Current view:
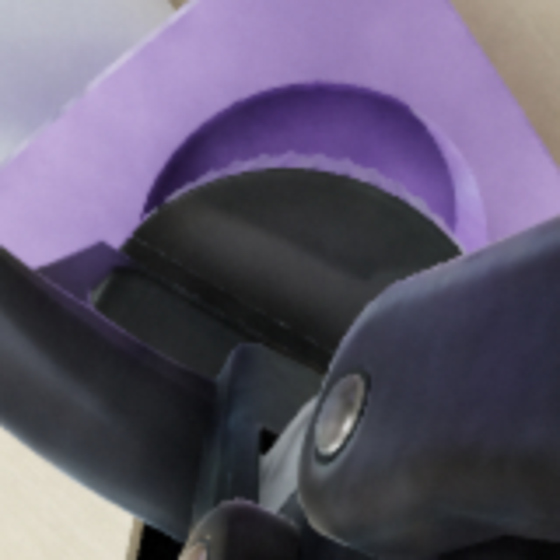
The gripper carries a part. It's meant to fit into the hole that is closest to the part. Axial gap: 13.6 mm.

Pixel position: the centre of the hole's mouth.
x=316, y=262
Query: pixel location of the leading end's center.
x=296, y=339
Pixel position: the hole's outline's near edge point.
x=255, y=93
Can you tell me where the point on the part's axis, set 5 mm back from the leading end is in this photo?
x=295, y=349
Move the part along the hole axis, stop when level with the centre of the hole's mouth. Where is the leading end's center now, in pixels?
x=287, y=309
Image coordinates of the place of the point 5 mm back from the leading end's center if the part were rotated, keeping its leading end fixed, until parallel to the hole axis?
x=300, y=352
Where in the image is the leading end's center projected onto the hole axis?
x=329, y=289
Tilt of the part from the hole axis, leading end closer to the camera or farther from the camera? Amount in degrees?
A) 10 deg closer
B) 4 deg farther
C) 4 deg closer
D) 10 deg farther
D
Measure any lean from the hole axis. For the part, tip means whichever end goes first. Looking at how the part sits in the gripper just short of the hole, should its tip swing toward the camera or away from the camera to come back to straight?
Its tip should swing 10° toward the camera.
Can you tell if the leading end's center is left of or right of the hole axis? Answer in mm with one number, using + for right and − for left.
-9
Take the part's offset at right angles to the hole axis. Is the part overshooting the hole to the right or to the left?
left
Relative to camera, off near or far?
Far
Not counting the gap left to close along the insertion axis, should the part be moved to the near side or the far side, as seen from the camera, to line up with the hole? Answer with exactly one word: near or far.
near
